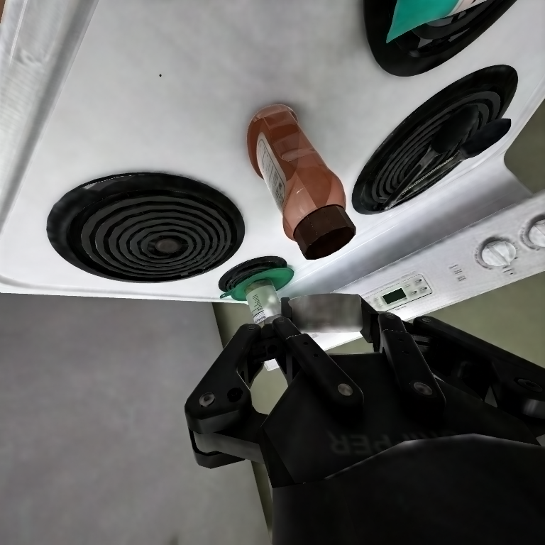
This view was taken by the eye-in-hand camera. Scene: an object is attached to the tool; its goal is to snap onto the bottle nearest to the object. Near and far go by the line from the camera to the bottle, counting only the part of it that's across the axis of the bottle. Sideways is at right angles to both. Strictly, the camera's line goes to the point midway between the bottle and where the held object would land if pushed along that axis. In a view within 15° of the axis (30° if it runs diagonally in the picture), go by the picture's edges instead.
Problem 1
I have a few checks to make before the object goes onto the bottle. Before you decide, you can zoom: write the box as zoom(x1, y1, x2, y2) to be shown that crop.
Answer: zoom(160, 190, 360, 390)
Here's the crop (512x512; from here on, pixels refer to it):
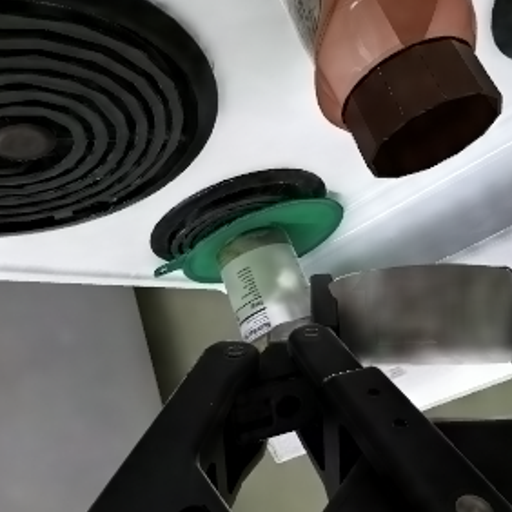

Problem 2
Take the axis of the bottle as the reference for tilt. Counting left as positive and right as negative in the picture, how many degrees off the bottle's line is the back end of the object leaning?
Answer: 19.3°

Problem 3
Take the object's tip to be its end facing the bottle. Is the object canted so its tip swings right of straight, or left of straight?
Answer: Right

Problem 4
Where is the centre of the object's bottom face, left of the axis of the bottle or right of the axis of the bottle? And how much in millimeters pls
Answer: left, 24.7 mm

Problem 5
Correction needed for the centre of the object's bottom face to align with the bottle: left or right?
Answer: right

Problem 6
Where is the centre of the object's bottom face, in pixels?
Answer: [417, 281]

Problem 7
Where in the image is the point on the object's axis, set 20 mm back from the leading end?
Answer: [424, 350]

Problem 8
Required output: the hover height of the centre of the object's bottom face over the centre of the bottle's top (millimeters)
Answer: 40.8 mm

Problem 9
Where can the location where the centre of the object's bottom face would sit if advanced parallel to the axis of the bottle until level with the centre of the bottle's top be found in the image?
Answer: [364, 170]

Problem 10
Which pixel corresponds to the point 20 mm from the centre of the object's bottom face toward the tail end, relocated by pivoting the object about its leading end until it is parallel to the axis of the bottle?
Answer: [447, 345]
